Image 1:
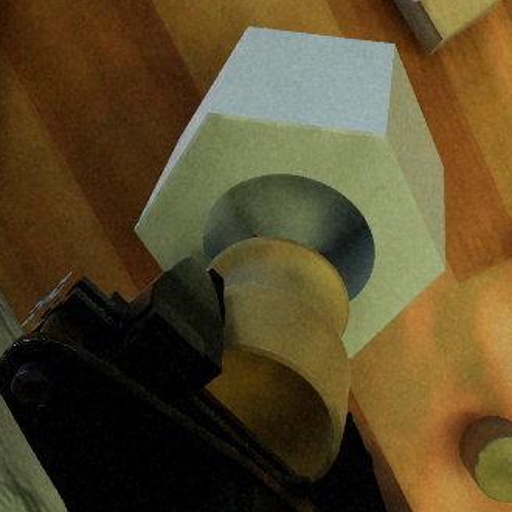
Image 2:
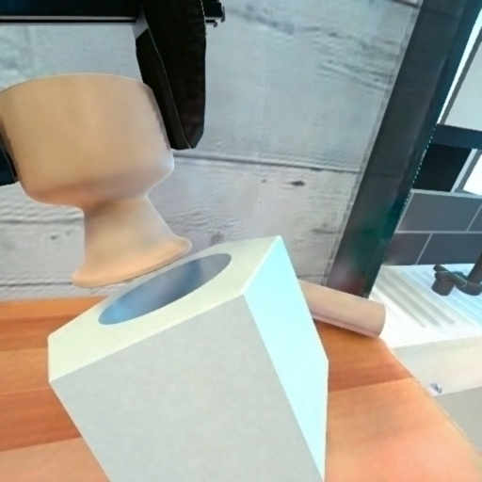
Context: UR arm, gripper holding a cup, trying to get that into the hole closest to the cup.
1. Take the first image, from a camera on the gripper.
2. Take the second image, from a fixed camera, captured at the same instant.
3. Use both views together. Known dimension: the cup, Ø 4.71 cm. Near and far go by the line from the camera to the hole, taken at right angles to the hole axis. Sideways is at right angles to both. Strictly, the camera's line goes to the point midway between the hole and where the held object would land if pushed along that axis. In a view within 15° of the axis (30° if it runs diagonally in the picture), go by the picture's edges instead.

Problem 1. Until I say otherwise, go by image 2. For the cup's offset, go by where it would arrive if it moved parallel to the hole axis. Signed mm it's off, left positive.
6.7 mm
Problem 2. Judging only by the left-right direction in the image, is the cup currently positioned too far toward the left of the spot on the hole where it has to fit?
Yes
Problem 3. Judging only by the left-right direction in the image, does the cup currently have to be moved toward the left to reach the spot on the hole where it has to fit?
No
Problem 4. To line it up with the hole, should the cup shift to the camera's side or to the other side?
the camera's side
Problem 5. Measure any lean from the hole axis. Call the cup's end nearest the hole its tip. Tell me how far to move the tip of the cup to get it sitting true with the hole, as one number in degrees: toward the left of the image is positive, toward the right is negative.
-7°
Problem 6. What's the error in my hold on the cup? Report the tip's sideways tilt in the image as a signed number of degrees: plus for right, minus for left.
-7°
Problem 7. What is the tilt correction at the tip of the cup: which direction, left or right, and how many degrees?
Right, 7°
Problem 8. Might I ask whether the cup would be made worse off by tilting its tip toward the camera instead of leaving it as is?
No
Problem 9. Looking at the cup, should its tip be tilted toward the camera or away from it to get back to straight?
toward
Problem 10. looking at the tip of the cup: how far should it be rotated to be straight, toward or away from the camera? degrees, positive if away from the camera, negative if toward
-7°
